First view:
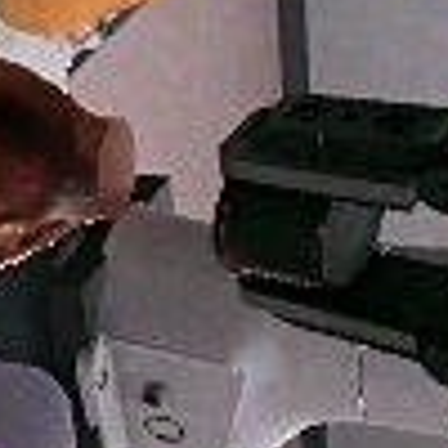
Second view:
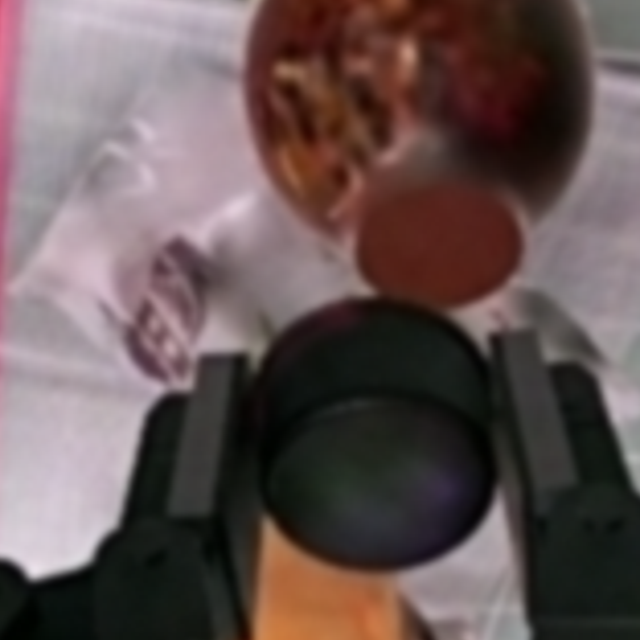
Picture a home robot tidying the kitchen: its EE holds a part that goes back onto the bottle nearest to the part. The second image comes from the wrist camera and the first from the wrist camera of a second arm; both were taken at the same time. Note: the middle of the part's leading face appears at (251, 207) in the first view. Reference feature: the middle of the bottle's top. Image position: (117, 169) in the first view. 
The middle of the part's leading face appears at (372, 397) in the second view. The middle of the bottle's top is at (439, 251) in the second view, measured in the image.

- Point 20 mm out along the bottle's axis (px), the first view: (208, 172)
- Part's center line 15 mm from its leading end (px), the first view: (323, 220)
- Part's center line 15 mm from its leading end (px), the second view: (377, 463)
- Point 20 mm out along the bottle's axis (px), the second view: (450, 345)
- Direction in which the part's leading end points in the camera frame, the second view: [-0.12, -0.33, 0.93]
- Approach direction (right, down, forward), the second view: [-0.11, -0.55, 0.83]
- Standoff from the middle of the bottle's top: 27 mm
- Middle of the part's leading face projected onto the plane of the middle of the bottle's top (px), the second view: (365, 265)
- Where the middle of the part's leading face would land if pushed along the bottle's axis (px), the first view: (126, 200)
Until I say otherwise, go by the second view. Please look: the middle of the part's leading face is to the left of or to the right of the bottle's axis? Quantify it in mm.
12 mm left
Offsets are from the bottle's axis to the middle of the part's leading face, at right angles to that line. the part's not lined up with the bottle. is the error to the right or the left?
to the left
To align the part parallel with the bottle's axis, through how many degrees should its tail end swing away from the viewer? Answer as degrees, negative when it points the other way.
14
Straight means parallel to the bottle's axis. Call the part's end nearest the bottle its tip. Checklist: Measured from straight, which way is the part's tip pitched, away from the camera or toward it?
The tip is pitched 14° away from the camera.
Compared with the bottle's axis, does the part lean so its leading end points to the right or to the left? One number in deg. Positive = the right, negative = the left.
-1
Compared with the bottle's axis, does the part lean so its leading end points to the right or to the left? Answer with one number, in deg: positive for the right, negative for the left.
-1
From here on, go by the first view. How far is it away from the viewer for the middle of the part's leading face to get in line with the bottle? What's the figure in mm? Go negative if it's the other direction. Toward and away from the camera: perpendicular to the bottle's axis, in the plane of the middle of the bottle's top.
-8
